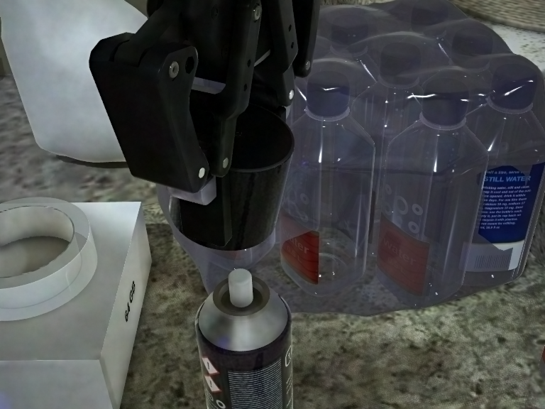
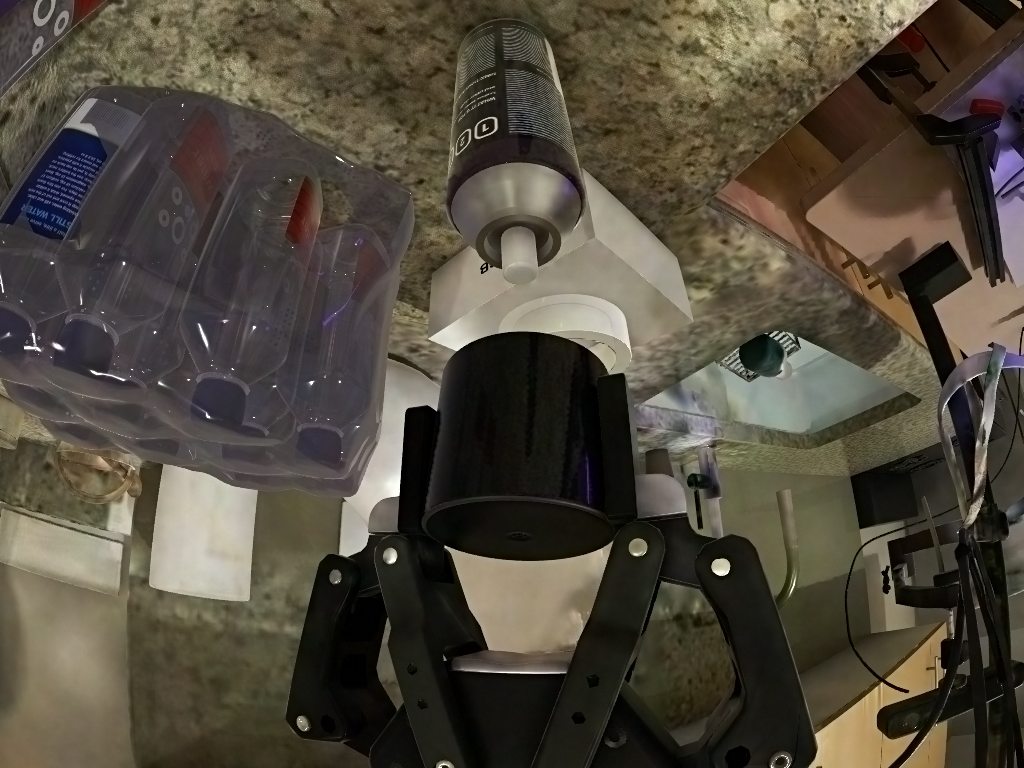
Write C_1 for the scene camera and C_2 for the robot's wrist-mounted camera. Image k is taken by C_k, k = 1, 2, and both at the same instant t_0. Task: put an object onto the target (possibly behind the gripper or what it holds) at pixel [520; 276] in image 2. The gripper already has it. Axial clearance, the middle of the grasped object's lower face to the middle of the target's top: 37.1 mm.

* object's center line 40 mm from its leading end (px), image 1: [235, 146]
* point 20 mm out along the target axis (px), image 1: [237, 245]
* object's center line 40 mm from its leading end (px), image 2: [520, 509]
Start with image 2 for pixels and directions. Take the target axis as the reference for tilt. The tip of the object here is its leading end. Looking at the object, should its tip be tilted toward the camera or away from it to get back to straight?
toward
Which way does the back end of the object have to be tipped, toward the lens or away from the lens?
Away from the lens
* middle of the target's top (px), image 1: [239, 275]
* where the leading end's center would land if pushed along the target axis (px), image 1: [228, 268]
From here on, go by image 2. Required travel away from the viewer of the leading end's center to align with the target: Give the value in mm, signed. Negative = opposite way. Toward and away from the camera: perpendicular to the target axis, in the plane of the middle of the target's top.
-8.2
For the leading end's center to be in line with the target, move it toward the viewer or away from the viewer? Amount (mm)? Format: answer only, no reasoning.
toward, 8.2 mm
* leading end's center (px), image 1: [223, 211]
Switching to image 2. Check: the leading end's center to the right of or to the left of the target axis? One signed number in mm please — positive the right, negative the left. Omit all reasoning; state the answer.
0.0
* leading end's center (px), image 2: [526, 388]
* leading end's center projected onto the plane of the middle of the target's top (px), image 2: [521, 290]
